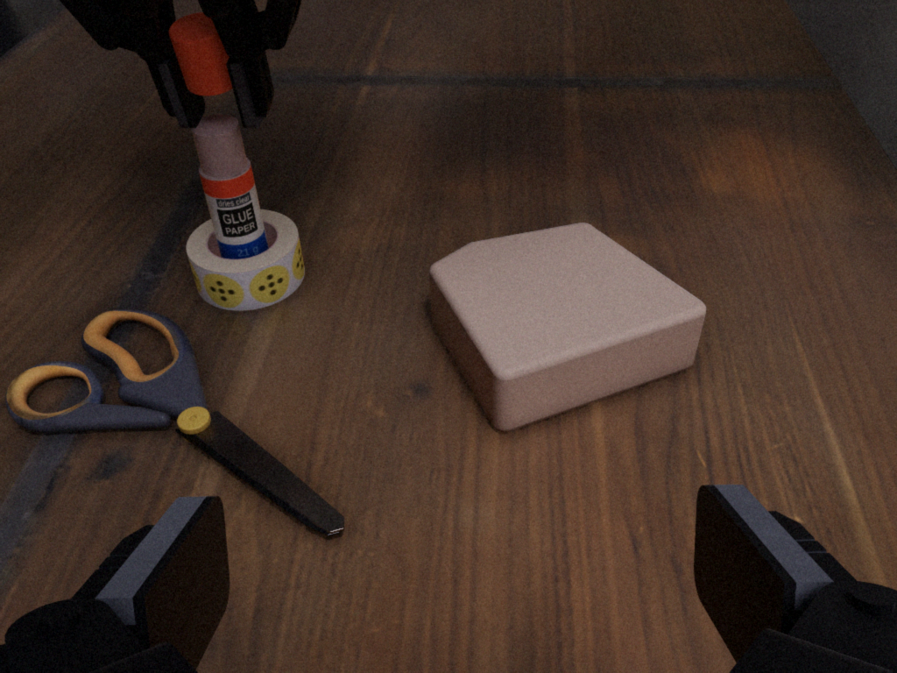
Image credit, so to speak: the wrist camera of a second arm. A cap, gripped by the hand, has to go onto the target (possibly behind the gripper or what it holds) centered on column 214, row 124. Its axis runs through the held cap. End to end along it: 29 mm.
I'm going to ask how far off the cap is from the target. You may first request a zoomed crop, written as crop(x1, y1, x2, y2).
crop(130, 20, 300, 190)
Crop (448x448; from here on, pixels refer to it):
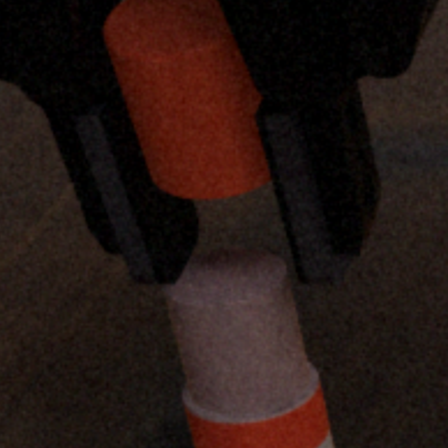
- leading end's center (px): (222, 158)
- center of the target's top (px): (224, 275)
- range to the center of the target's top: 43.8 cm
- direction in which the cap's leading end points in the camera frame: [0.05, 0.63, 0.77]
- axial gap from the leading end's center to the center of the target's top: 23.0 mm
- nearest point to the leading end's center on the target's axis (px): (197, 162)
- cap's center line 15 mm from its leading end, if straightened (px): (204, 79)
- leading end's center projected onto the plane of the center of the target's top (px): (248, 271)
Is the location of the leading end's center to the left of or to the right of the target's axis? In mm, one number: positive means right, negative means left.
4.6
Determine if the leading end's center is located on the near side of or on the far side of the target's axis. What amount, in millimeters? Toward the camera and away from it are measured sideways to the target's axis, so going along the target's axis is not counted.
0.2 mm to the far side
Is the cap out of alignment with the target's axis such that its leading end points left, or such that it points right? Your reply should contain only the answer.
right
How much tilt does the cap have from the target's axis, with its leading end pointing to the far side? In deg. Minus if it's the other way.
8
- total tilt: 9°
